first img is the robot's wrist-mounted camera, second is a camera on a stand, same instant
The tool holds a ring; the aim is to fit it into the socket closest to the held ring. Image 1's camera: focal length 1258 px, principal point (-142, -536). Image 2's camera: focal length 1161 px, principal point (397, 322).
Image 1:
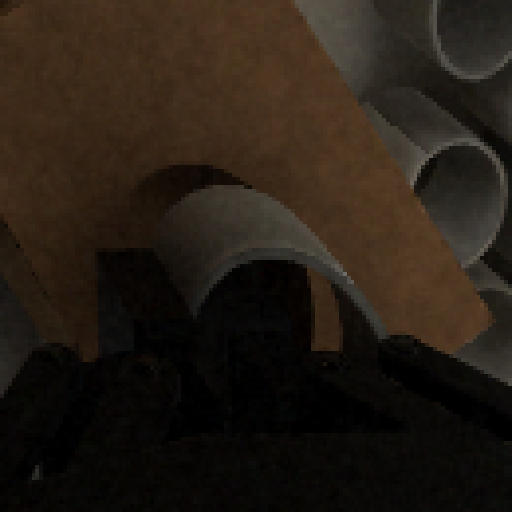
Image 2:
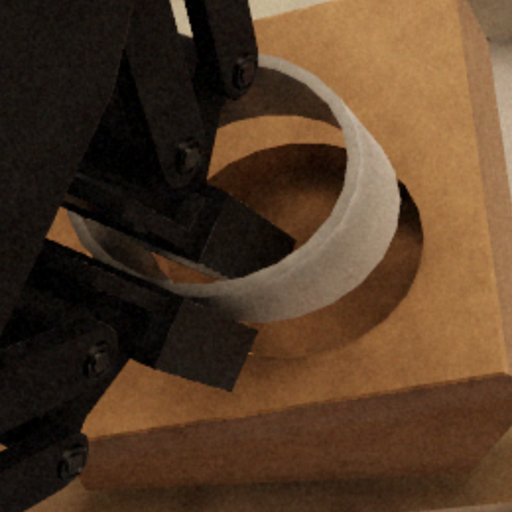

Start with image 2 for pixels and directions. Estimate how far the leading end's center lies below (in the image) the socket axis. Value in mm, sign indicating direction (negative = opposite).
-2.6
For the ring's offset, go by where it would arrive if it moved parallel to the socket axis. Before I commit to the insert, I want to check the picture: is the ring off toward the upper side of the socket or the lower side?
It's off toward the upper side in the picture.
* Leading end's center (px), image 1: (245, 312)
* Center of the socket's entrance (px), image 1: (210, 290)
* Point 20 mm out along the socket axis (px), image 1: (256, 367)
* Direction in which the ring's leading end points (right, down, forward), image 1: [-0.03, 0.13, 0.99]
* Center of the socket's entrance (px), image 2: (291, 248)
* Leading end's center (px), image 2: (264, 212)
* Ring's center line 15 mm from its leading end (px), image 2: (217, 178)
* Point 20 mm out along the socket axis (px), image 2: (229, 210)
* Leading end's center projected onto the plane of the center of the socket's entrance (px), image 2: (290, 229)
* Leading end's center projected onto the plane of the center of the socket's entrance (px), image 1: (225, 281)
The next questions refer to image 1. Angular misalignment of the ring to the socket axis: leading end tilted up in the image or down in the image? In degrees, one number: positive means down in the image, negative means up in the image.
-2
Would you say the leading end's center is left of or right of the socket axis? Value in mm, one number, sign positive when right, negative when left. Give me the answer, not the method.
2.3
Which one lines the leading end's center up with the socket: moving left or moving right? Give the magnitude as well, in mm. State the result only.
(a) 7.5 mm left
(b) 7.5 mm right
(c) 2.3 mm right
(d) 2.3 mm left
d
